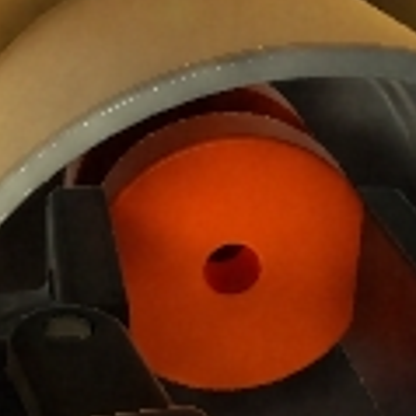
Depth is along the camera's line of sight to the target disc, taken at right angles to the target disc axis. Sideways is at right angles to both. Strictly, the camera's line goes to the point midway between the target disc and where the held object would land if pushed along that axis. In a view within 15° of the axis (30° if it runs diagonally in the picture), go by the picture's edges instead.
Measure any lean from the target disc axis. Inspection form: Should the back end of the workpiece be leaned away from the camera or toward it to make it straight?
The back end should be leaned 3° away from the camera.
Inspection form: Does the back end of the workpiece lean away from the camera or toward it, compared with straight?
The back end leans 3° toward the camera.
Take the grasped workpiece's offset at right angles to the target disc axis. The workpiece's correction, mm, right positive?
-1 mm
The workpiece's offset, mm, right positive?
1 mm
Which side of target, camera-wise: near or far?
Far.
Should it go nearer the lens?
Yes
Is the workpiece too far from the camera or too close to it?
Too far from the camera, by 2 mm.
